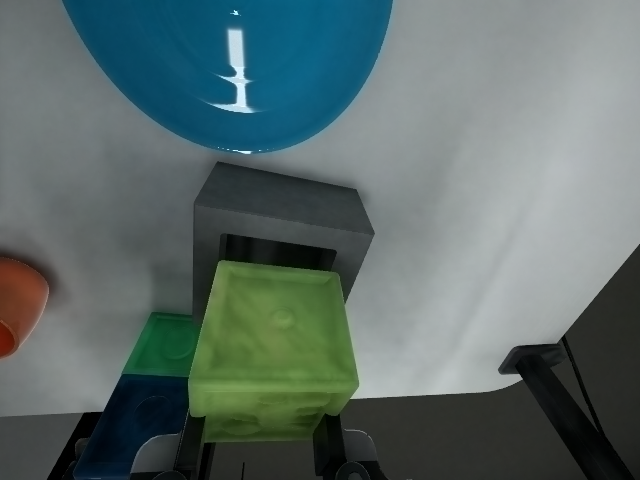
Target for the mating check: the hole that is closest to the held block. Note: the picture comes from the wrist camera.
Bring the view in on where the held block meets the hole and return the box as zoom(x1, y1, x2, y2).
zoom(170, 210, 440, 480)
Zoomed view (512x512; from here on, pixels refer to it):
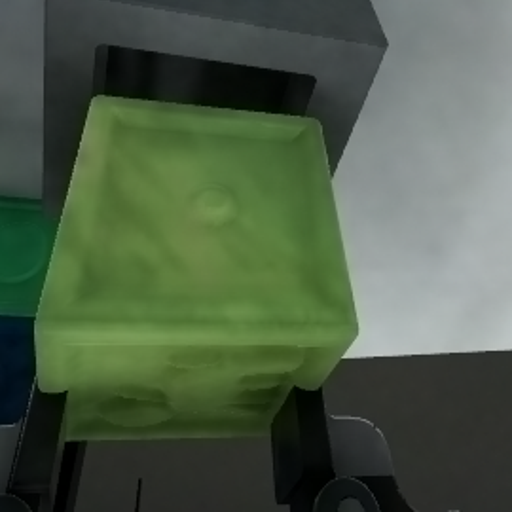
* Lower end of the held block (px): x=195, y=174
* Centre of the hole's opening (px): x=194, y=140
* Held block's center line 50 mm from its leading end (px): x=186, y=376
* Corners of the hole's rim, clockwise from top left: x=94, y=41, x=318, y=76, x=269, y=215, x=83, y=196
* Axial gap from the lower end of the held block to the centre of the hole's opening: 10 mm
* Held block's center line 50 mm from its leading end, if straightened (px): x=182, y=366
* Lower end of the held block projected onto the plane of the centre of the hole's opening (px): x=197, y=147

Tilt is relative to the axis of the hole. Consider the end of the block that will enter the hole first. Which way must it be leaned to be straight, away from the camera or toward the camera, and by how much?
Away from the camera, 5.2°

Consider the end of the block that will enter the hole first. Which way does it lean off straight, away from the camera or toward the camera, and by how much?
Toward the camera, 5.2°

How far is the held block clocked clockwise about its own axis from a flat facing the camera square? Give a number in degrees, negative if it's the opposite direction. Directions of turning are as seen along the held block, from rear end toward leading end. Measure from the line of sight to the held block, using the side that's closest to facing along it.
+6.6

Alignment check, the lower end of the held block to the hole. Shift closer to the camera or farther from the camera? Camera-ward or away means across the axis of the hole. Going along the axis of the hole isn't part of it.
Closer

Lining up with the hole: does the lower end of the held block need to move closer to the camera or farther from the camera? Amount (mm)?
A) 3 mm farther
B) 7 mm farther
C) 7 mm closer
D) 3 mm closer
D

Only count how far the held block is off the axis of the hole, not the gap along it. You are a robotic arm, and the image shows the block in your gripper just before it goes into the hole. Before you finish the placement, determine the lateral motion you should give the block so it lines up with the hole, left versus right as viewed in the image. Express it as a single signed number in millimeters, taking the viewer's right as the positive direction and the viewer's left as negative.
-1 mm

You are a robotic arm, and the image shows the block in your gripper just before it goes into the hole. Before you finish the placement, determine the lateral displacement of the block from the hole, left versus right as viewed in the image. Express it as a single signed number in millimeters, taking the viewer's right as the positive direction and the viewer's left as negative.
+1 mm

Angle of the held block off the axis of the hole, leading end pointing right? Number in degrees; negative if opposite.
-1.1

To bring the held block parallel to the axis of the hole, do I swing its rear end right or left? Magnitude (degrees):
Left, 1.1 deg
